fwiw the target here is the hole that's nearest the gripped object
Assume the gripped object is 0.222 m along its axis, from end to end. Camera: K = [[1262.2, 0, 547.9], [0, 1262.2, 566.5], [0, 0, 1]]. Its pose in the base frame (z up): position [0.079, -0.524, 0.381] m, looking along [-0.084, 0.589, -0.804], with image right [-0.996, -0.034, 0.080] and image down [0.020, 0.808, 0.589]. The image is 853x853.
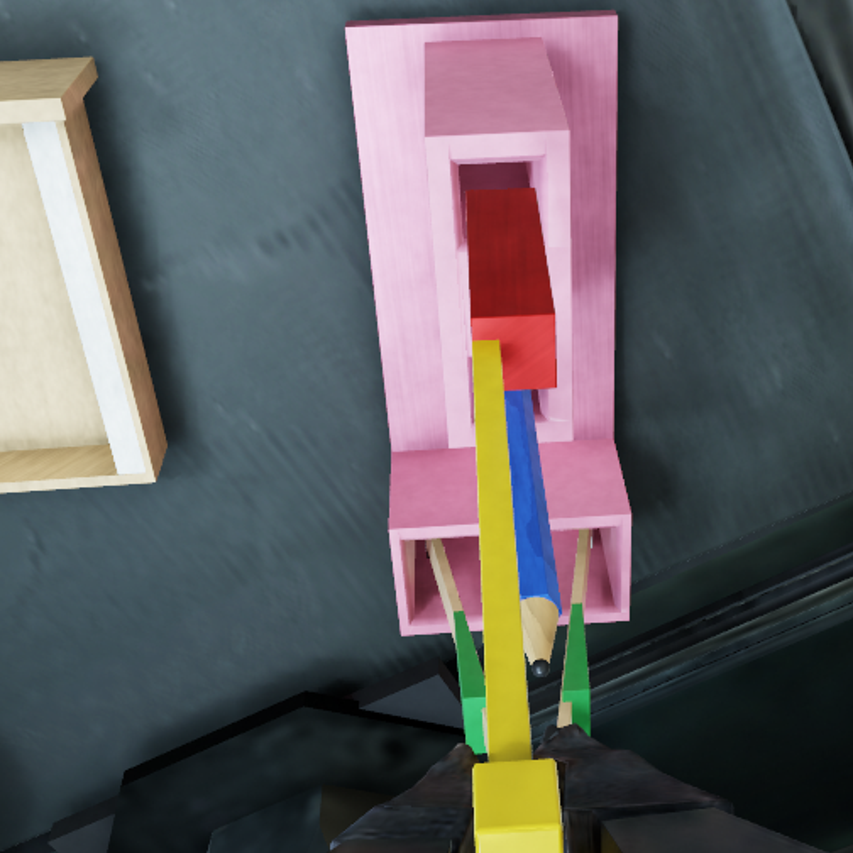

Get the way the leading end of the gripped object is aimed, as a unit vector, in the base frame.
[-0.01, -0.02, -1.00]

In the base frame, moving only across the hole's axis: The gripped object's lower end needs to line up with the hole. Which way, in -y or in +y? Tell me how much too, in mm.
+y, 8.0 mm

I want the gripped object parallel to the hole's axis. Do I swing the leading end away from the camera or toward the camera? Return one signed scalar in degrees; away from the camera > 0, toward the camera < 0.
+1

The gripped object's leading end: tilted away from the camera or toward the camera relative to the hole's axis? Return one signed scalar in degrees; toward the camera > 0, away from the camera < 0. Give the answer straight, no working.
+1

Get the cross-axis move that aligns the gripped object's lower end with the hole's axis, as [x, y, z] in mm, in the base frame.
[-1.4, 8.0, 0.0]

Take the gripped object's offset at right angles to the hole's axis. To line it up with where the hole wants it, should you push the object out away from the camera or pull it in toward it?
Push out

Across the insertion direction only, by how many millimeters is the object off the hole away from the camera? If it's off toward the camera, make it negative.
-8.1 mm

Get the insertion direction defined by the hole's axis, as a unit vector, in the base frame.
[0.00, 0.00, -1.00]

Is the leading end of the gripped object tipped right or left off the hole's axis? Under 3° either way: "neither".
neither

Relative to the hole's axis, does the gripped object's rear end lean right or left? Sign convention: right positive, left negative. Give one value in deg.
-1

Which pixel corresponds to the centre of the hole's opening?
(500,204)

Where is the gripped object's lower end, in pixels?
(501,222)

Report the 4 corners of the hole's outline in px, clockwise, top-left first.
(451,161), (544,156), (546,245), (457,250)

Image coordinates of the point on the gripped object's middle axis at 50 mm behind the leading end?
(512,328)

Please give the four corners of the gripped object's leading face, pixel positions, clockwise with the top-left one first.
(465,190), (535,186), (537,253), (469,256)

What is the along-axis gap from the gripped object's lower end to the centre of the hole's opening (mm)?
32.4 mm

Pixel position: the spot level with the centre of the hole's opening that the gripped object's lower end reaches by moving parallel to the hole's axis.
(495,171)
